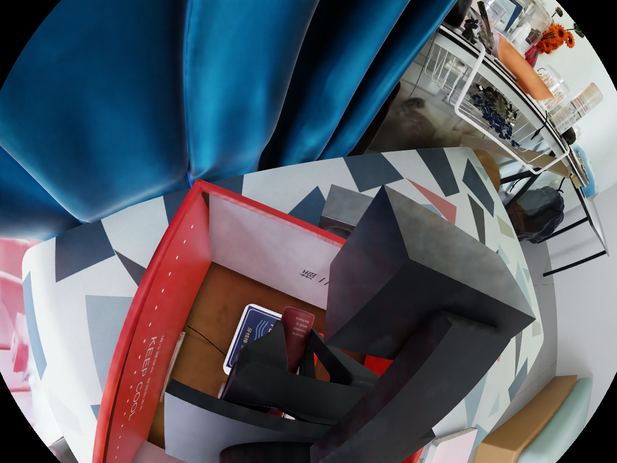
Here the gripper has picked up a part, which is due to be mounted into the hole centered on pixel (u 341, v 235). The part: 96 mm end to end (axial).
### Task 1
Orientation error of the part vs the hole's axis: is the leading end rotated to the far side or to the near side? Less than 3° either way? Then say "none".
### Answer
none
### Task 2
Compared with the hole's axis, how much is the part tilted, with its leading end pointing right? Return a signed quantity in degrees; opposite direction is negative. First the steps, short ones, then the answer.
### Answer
Leading end at (300, 310)
20 mm back along its center line: (291, 337)
If it were straight, that would be at (291, 337)
The difference has a component of 0.1 px right
At about 1.43 px/mm, that's 0.1 / 1.43 = 0.1 mm
Its back end leans asin(0.1 / 20) = 0° that way
Answer: 0
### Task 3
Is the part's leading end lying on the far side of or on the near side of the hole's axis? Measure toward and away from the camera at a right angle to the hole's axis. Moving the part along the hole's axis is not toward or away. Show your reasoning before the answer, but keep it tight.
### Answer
Leading end at (300, 310), hole at (341, 235)
Gap along the axis ≈ 75.7 mm
Pushed straight in, it lands at (328, 221)
Its miss has a component of 10.5 px to the near side
Scale that way ≈ 0.54 px/mm
Offset = 10.5 / 0.54 = 19.4 mm
Answer: near side
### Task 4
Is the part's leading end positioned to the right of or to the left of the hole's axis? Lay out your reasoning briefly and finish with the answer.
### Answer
Leading end at (300, 310), hole at (341, 235)
Gap along the axis ≈ 75.7 mm
Pushed straight in, it lands at (328, 221)
Its miss has a component of 15.9 px left
Scale that way ≈ 1.16 px/mm
Offset = 15.9 / 1.16 = 13.7 mm
Answer: left
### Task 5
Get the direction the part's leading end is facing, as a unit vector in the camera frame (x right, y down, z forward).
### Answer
[0.30, -0.86, 0.41]
